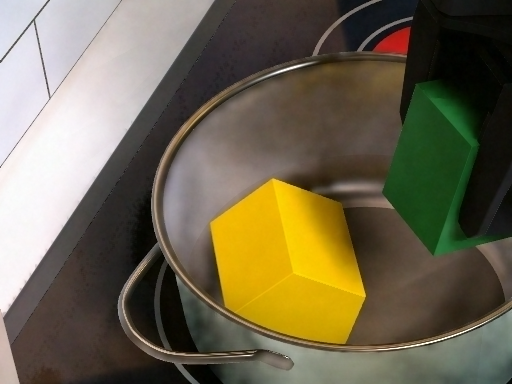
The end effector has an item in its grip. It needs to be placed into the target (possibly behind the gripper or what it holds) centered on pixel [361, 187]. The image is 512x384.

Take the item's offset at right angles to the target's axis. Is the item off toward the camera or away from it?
toward
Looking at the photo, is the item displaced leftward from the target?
No
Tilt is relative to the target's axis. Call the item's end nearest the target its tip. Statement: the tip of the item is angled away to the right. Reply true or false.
false
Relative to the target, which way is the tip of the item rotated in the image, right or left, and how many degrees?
Left, 14 degrees
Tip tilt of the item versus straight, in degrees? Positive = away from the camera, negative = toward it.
-6°
